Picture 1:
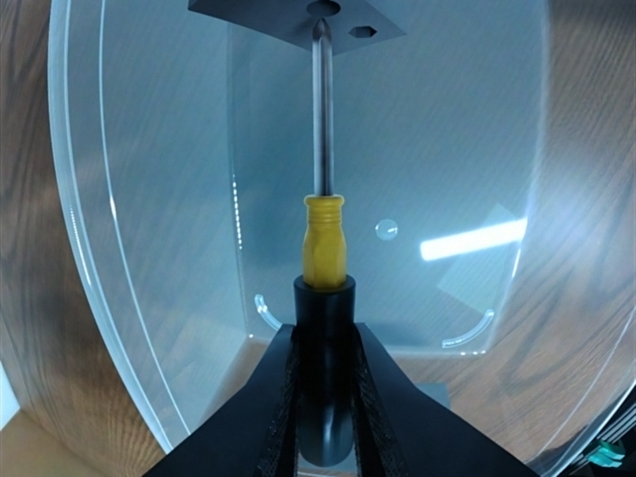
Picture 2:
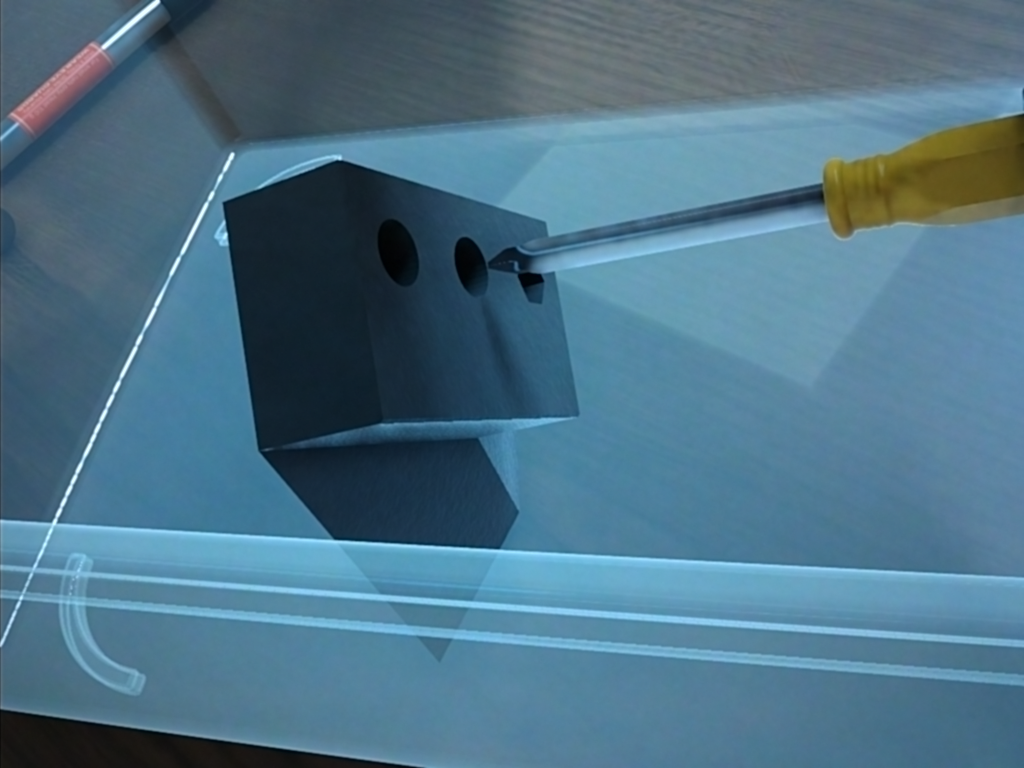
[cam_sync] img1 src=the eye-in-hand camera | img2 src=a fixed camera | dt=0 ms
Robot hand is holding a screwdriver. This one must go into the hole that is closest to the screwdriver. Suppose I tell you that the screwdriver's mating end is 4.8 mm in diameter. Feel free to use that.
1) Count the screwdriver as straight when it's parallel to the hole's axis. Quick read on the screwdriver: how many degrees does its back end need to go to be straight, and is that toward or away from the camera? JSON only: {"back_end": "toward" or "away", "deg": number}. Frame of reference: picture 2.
{"back_end": "toward", "deg": 2}

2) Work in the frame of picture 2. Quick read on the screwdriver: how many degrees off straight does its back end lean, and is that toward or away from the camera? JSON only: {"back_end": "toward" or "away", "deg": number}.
{"back_end": "away", "deg": 2}

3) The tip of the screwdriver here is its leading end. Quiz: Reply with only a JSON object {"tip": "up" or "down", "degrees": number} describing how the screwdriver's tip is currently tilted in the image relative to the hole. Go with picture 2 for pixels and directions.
{"tip": "up", "degrees": 5}

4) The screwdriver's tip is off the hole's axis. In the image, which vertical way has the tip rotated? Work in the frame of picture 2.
Up
